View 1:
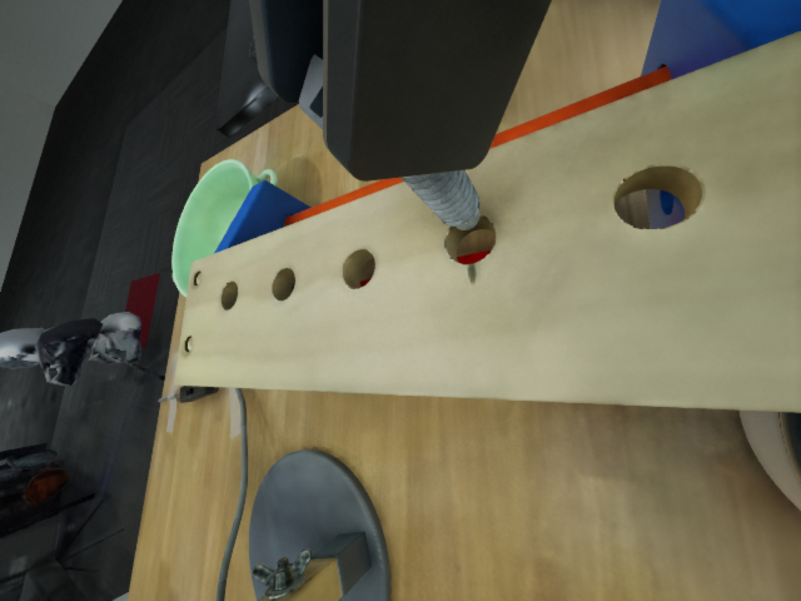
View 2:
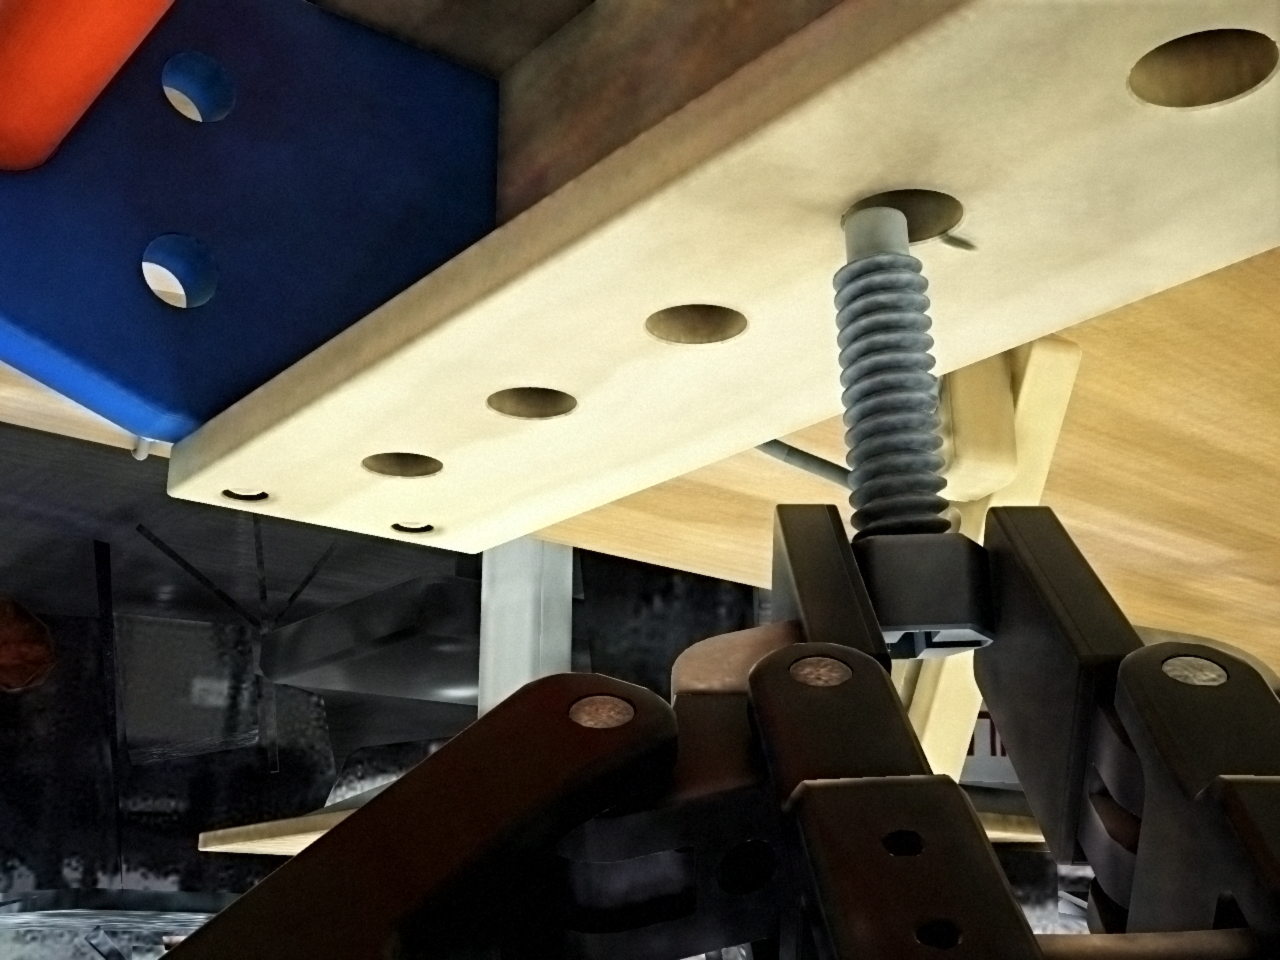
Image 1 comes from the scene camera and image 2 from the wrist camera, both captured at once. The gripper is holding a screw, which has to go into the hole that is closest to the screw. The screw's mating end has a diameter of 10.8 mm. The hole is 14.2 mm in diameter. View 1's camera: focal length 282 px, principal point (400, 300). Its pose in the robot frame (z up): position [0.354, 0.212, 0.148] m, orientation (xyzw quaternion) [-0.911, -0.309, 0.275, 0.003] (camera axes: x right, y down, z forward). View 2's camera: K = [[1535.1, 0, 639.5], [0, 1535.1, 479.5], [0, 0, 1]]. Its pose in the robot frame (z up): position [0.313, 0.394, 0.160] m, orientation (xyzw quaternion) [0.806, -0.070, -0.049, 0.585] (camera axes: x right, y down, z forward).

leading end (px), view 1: (467, 218)
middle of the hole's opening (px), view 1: (469, 239)
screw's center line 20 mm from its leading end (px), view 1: (441, 183)
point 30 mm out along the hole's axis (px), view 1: (424, 184)
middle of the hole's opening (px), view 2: (902, 219)
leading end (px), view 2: (874, 218)
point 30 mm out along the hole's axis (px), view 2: (917, 452)
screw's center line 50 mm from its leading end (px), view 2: (909, 634)
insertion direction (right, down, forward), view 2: [0.00, -0.95, 0.31]
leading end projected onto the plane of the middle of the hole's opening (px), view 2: (874, 204)
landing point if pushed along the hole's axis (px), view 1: (469, 221)

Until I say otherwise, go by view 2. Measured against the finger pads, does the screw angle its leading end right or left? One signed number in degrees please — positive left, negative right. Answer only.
1

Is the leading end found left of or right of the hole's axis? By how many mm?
left, 3.3 mm

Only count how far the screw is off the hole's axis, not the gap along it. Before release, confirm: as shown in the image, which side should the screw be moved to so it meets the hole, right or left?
Right

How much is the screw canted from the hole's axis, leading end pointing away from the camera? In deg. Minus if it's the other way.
-1

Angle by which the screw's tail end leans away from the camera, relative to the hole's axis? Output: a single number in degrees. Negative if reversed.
1

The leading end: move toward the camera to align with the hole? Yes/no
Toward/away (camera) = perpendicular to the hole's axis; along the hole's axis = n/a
no

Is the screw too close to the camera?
Yes.

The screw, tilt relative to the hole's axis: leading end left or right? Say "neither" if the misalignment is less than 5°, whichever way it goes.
neither

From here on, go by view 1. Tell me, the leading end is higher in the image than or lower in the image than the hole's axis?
higher
